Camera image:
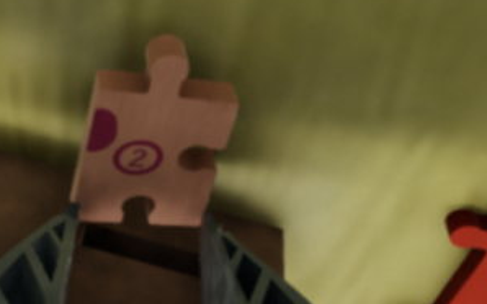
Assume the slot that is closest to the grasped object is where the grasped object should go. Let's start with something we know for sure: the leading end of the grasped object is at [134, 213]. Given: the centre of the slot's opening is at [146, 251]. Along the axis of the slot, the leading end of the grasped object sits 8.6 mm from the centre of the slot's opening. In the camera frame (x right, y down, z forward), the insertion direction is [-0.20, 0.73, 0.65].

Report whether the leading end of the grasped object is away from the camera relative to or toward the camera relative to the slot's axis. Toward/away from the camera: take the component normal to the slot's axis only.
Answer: away
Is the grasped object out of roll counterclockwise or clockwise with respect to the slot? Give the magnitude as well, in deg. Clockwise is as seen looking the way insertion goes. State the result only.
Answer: counterclockwise, 17°
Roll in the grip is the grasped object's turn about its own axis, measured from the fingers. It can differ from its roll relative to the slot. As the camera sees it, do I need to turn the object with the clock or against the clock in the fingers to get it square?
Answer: with
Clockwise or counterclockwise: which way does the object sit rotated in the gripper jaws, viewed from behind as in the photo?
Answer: Counterclockwise
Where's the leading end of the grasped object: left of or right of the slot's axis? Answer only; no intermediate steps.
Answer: left
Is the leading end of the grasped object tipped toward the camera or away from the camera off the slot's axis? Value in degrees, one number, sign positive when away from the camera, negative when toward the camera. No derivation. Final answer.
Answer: 6
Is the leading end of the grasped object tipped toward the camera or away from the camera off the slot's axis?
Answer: away
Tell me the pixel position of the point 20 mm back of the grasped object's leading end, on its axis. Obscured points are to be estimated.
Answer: [154, 154]
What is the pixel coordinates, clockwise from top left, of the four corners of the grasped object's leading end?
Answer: [69, 199], [195, 206], [199, 226], [70, 220]
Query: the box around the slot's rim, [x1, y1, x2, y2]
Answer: [78, 222, 212, 281]
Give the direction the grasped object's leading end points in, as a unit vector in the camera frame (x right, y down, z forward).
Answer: [-0.19, 0.67, 0.72]
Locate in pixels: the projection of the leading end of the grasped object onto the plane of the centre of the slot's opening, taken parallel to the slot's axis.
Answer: [127, 237]
